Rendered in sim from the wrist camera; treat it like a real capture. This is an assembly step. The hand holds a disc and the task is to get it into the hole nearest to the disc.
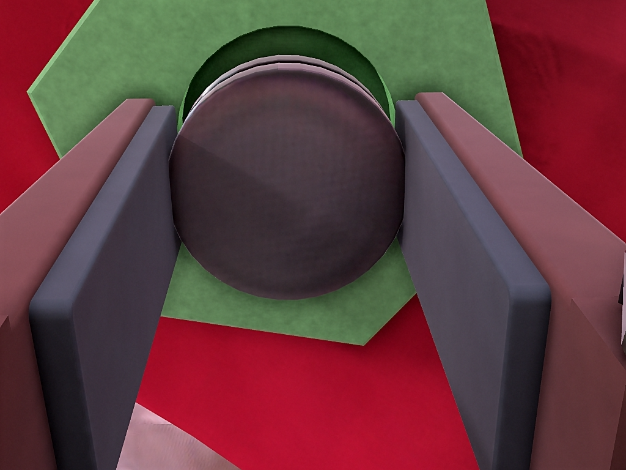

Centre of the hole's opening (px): (288, 139)
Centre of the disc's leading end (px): (287, 165)
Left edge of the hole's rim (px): (177, 147)
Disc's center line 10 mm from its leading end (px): (288, 185)
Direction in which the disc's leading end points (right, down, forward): [-0.04, -0.37, 0.93]
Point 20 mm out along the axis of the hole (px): (291, 177)

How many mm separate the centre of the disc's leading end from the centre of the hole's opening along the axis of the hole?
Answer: Can't tell exactly when looking along the axis: roughly 6 to 19 mm. A look from the side would help.
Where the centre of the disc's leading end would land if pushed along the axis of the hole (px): (286, 150)

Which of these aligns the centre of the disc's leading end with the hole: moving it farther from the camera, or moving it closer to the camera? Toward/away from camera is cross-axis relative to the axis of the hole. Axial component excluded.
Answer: Closer

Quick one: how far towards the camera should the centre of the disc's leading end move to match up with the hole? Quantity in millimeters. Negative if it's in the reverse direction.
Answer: 1.9
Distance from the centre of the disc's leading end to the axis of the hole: 1.9 mm
